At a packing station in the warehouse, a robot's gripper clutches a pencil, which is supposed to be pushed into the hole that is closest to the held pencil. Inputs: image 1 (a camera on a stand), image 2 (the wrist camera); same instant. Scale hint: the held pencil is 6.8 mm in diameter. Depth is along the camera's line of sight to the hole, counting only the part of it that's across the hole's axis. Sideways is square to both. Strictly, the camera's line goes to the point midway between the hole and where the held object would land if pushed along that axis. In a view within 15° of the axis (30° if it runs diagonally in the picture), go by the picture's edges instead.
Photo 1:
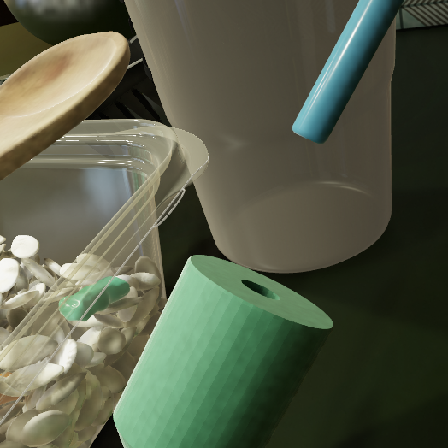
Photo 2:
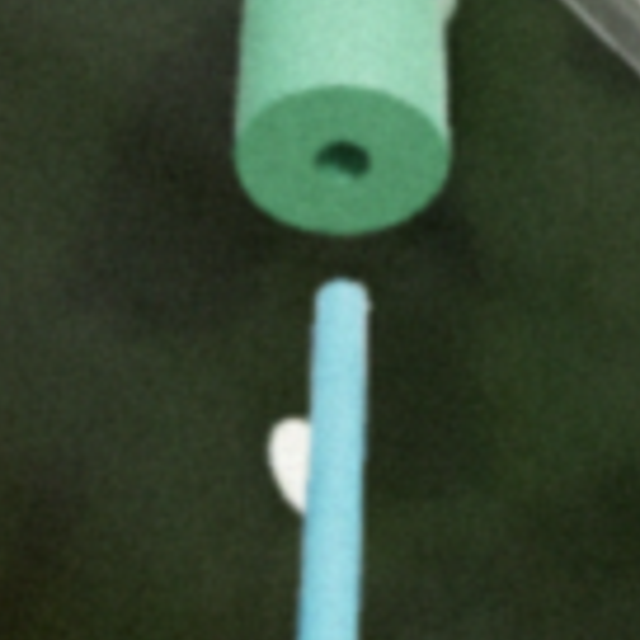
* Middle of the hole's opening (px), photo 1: [260, 289]
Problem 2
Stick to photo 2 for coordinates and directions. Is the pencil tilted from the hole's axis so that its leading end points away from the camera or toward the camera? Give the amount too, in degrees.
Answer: Toward, 1°
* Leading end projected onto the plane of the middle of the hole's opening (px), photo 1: [233, 280]
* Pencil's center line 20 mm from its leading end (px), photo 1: [361, 36]
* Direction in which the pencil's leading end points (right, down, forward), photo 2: [0.04, -0.78, 0.62]
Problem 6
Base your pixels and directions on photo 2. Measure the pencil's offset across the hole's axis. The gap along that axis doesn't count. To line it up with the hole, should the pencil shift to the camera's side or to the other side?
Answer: the other side
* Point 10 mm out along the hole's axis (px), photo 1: [283, 245]
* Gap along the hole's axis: 30 mm
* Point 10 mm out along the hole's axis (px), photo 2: [341, 212]
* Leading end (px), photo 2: [342, 293]
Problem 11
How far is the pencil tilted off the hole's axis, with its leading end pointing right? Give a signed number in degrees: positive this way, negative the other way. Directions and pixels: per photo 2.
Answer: 1
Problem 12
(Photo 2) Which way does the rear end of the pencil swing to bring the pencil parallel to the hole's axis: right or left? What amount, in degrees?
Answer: Right, 1°
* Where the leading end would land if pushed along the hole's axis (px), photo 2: [343, 132]
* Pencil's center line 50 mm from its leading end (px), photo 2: [328, 626]
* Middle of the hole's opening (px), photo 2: [341, 162]
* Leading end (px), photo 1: [306, 138]
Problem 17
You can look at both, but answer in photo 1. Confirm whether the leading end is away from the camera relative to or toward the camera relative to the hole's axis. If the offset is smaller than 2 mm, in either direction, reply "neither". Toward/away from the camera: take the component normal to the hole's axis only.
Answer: Toward
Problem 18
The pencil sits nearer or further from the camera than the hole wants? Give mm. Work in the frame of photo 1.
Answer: Nearer, 3 mm.
